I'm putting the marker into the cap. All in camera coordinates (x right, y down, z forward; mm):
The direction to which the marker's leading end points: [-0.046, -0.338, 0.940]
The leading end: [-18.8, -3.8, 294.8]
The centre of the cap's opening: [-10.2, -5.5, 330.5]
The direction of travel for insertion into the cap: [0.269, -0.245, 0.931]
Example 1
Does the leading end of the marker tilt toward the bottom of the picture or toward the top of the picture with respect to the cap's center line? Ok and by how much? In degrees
Up, 5°

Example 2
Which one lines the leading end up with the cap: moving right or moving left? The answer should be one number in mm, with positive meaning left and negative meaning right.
1.1

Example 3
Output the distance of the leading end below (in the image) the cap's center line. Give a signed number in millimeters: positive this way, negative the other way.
-7.5

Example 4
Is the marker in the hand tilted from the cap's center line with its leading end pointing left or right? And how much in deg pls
Left, 18°
